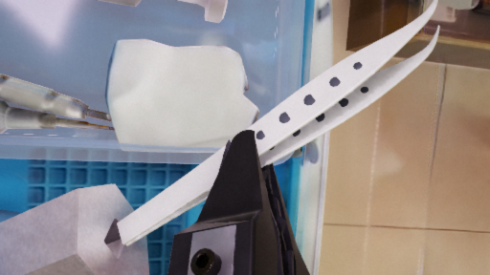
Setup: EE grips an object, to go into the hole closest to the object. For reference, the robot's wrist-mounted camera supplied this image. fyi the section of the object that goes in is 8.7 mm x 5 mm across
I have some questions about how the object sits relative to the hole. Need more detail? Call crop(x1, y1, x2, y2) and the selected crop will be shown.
crop(40, 115, 200, 275)
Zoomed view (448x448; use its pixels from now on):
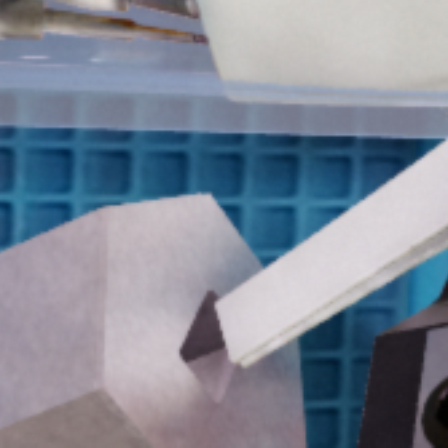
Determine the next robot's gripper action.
Tilt the object's back end 10.4° toward the bottom of the picture and 5.5° toward the viewer, pivoting on its leading end. Roll it 32.9° clockwise, as seen from its back end. Then push it straight in.
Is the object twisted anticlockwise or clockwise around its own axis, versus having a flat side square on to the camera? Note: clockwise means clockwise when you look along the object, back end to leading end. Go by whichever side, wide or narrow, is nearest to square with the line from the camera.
clockwise
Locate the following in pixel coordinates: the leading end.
[230, 334]
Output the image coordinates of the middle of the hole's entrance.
[214, 344]
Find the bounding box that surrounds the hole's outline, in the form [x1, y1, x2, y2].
[177, 286, 247, 406]
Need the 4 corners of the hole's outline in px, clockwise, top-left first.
[210, 286], [247, 335], [218, 406], [177, 353]
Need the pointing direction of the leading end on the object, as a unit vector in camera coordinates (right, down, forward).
[-0.83, 0.55, 0.08]
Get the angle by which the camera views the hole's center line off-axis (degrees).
58.0°
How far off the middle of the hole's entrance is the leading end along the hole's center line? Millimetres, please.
2.2 mm
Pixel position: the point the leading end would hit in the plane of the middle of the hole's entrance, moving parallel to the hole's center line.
[213, 341]
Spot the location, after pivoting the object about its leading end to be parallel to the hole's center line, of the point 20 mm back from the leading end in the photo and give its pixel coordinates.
[398, 266]
